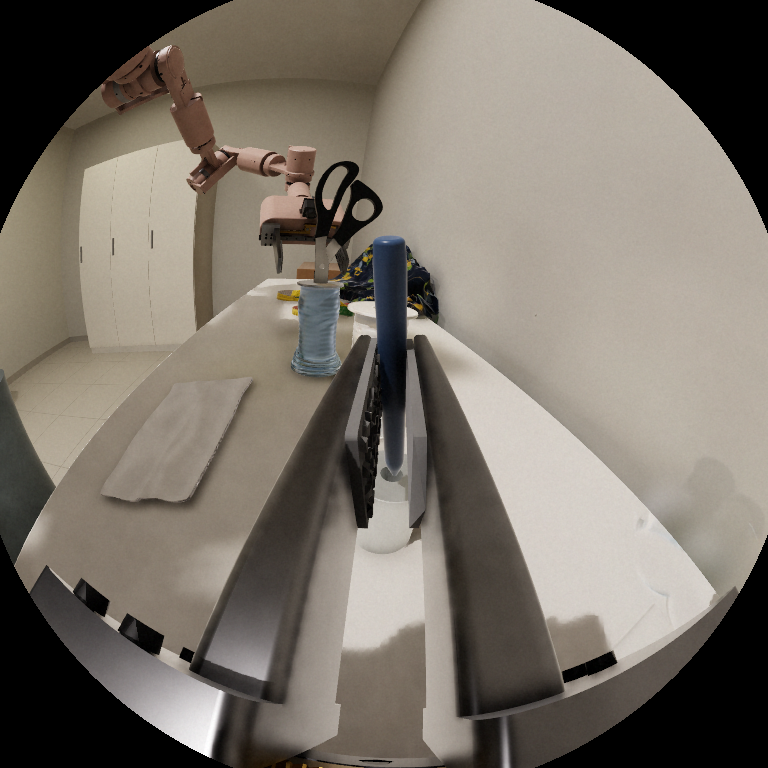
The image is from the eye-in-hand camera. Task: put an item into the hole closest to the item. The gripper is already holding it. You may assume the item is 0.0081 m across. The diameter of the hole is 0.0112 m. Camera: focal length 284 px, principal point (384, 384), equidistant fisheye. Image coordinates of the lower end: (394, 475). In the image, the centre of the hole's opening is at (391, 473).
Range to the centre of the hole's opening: 14.2 cm
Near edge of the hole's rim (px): (389, 481)
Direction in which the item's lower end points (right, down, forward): [0.04, 0.75, 0.66]
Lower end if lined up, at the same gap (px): (393, 463)
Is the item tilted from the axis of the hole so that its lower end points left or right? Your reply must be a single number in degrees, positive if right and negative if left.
6
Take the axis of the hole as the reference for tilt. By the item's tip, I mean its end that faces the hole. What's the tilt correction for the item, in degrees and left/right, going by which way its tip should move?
6° left
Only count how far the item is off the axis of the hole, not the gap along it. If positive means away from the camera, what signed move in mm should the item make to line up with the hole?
+8.3 mm
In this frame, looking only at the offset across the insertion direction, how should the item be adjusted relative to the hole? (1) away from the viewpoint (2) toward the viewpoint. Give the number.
1
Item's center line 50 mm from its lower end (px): (393, 396)
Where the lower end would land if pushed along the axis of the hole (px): (392, 486)
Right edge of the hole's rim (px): (402, 476)
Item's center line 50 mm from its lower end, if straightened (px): (414, 375)
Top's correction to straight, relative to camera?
16° away from the camera.
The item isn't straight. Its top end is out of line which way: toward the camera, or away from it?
toward
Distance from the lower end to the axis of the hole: 8.5 mm
